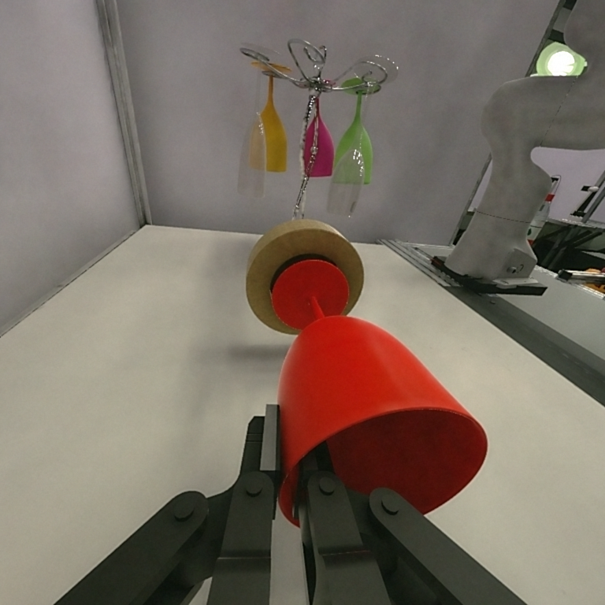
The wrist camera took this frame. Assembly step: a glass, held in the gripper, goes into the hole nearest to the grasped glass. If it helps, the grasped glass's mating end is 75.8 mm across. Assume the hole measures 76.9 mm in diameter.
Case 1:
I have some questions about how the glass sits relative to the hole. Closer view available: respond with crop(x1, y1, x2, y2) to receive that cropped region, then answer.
crop(180, 230, 540, 590)
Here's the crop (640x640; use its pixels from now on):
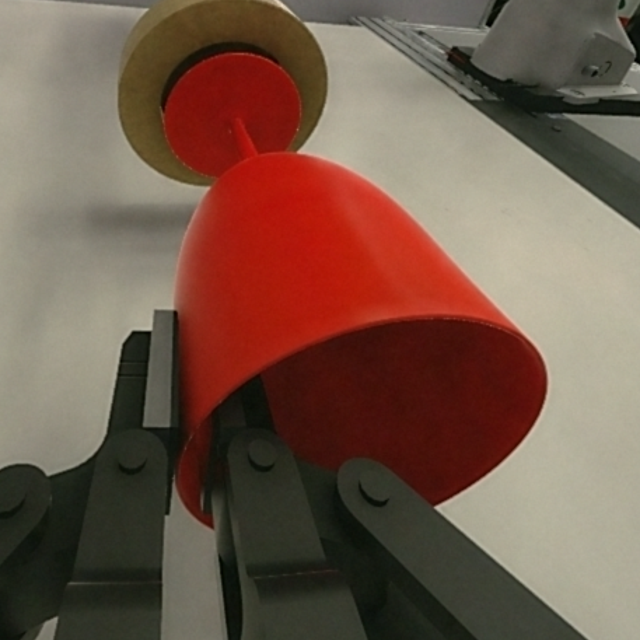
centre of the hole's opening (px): (226, 104)
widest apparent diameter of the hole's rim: 132 px
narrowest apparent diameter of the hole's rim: 113 px
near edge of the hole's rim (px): (203, 47)
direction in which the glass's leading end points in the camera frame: [-0.15, -0.45, 0.88]
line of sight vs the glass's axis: 28°
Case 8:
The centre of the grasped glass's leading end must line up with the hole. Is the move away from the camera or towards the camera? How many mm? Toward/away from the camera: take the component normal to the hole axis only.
0.3 mm towards
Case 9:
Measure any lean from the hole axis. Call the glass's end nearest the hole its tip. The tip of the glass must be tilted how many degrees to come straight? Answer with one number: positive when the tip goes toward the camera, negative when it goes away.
+5°
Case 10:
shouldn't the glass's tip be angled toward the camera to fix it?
yes
